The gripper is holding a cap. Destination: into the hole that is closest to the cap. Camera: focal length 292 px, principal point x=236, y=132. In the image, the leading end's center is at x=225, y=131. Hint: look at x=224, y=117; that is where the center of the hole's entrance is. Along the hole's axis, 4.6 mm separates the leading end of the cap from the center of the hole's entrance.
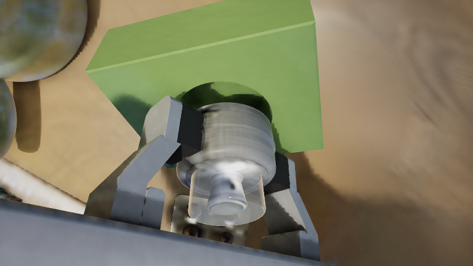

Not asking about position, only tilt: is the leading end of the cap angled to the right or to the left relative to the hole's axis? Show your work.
Leading end at x=225, y=131
30 mm back along its center line: x=227, y=195
If it were straight, that would be at x=221, y=192
The difference has a component of 6.3 px to the right
At about 2.65 px/mm, that's 6.3 / 2.65 = 2.4 mm
Its rear end leans asin(2.4 / 30) = 5° that way, so its leading end points to the left
=> left
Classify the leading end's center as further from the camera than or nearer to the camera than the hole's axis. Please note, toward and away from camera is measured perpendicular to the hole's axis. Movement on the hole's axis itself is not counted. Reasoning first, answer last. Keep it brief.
Leading end at x=225, y=131, hole at x=224, y=117
Gap along the axis ≈ 4.6 mm
Pushed straight in, it lands at x=226, y=123
Its miss has a component of 5.0 px further from the camera
Scale that way ≈ 1.48 px/mm
Offset = 5.0 / 1.48 = 3.4 mm
=> further
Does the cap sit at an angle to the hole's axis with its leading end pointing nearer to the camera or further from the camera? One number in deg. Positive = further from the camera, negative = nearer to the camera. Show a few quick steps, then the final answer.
If it were straight, the cap would be seen about 51° from end-on
It's seen about 54° from end-on
Its rear end leans 54 - 51 = 3° further from the camera, so its leading end points nearer to the camera
=> -3
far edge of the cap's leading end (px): x=223, y=154
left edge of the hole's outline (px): x=176, y=114
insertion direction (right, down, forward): [0.03, -0.78, 0.63]
